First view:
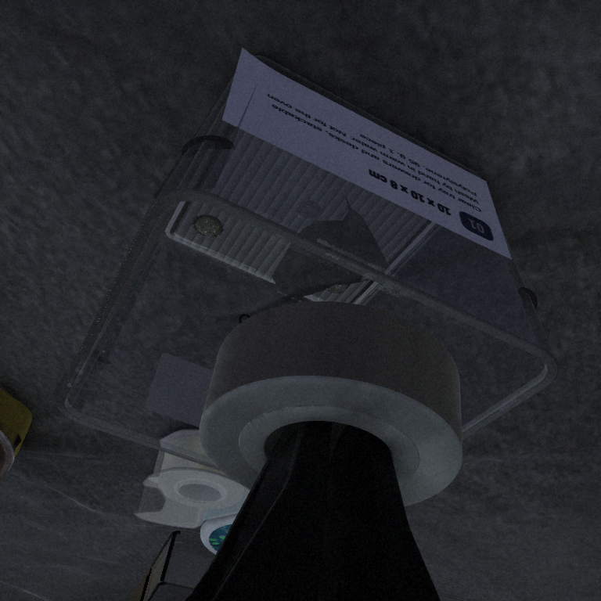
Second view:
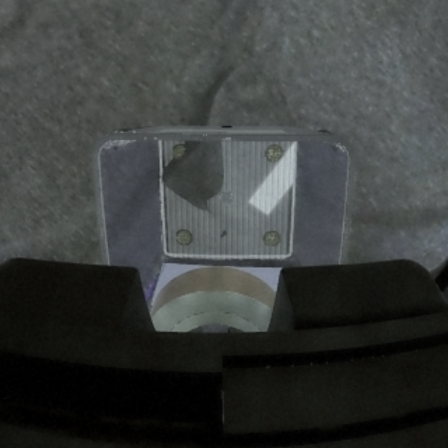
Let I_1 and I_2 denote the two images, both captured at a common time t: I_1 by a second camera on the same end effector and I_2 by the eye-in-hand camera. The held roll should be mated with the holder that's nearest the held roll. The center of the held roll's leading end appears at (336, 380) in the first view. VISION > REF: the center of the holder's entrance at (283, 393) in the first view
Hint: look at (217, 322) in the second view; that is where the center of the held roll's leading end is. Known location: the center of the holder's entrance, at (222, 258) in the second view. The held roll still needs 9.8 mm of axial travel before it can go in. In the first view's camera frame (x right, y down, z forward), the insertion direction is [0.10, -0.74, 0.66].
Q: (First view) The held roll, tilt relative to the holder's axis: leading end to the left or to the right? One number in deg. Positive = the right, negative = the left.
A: 1
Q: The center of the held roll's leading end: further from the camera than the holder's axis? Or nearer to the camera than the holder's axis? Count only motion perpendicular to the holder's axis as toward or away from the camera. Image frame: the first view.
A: nearer
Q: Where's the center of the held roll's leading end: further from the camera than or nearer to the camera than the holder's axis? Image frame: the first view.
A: nearer
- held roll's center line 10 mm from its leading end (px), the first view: (331, 419)
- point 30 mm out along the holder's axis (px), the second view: (219, 300)
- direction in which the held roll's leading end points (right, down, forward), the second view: [0.00, -0.14, 0.99]
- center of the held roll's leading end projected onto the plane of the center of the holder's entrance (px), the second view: (218, 309)
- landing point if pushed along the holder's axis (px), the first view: (338, 346)
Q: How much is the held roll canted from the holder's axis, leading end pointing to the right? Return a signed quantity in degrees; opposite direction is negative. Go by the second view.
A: -1
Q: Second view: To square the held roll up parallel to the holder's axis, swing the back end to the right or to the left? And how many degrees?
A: 1° left
